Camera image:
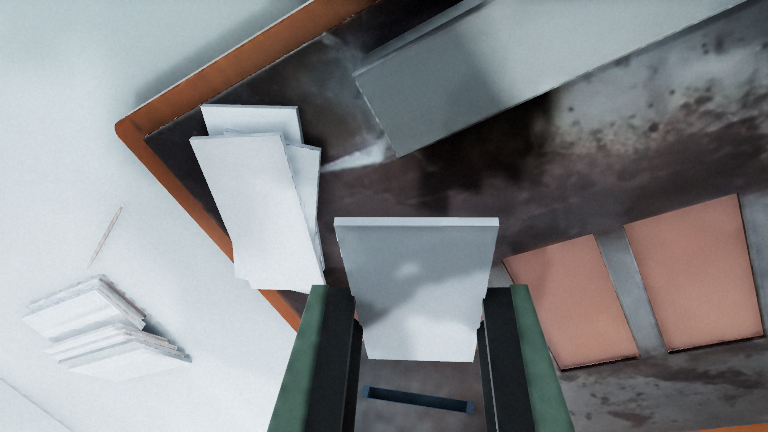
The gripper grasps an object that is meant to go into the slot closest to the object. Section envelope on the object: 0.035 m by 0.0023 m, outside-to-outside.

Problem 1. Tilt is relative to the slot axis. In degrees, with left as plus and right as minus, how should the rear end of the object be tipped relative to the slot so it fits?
-2.4°

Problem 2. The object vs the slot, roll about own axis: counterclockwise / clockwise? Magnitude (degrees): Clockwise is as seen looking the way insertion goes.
Counterclockwise, 5.5°

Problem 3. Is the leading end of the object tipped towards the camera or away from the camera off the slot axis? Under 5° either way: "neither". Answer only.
Away

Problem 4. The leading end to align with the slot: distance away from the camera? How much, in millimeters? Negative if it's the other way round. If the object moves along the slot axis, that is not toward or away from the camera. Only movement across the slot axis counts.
1.7

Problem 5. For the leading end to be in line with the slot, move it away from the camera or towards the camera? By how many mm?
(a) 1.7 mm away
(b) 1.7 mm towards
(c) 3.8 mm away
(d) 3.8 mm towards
a
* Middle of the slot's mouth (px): [417, 399]
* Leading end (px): [420, 357]
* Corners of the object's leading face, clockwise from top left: [369, 352], [472, 355], [472, 362], [368, 359]
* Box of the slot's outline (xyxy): [367, 386, 467, 412]
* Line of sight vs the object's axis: 21.7°
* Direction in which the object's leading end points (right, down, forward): [0.07, 0.62, 0.78]
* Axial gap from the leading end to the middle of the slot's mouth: 28.1 mm
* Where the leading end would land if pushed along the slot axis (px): [416, 403]
